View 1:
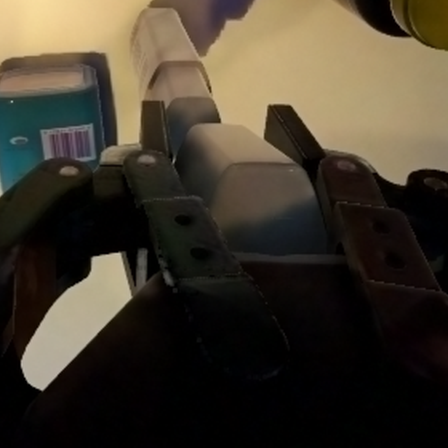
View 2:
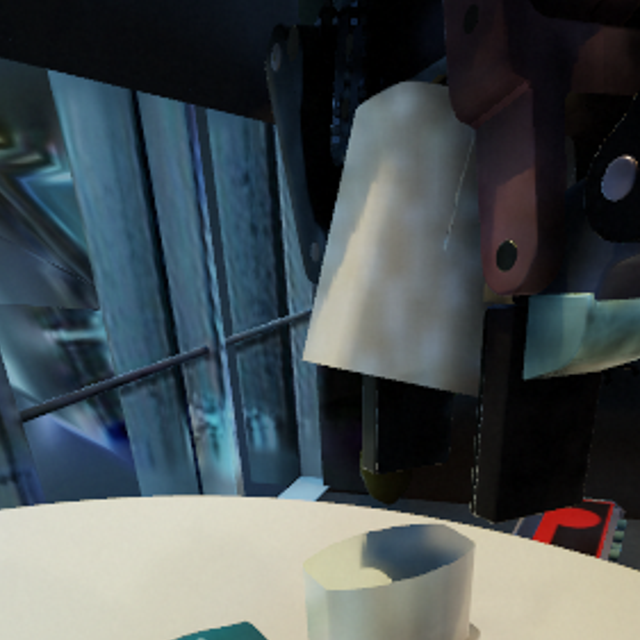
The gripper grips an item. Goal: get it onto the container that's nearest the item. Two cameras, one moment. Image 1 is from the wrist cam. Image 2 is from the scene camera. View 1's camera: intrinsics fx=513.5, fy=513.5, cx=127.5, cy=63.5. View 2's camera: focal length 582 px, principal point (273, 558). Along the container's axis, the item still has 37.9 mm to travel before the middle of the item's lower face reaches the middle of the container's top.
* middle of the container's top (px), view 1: (188, 145)
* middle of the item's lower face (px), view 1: (216, 200)
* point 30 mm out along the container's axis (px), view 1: (205, 198)
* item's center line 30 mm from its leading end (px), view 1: (244, 243)
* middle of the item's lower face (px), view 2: (414, 384)
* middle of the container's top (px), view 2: (389, 552)
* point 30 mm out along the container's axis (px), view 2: (388, 426)
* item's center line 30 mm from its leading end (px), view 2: (459, 219)
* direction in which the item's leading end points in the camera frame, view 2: [-0.20, 0.92, 0.33]
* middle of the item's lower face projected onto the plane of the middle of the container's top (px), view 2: (412, 548)
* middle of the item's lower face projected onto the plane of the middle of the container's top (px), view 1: (192, 132)

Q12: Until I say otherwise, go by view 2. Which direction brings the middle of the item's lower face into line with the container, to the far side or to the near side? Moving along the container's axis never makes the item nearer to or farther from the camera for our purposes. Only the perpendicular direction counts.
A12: near side

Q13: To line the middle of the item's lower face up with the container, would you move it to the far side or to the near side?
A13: near side

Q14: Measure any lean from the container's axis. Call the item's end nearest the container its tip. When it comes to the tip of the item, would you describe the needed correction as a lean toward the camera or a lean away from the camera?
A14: Away

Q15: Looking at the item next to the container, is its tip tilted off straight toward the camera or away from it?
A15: Its tip is tilted off toward the camera.

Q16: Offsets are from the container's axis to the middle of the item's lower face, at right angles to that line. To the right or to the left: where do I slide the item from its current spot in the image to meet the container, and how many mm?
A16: To the left, 5.1 mm

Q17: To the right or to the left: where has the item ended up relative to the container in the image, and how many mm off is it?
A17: To the right, 5.1 mm

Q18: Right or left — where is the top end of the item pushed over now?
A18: It is pushed over to the right.

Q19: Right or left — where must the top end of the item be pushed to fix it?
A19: It must be pushed to the left.

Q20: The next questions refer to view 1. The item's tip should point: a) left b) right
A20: b

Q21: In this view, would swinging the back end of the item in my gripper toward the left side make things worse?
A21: No
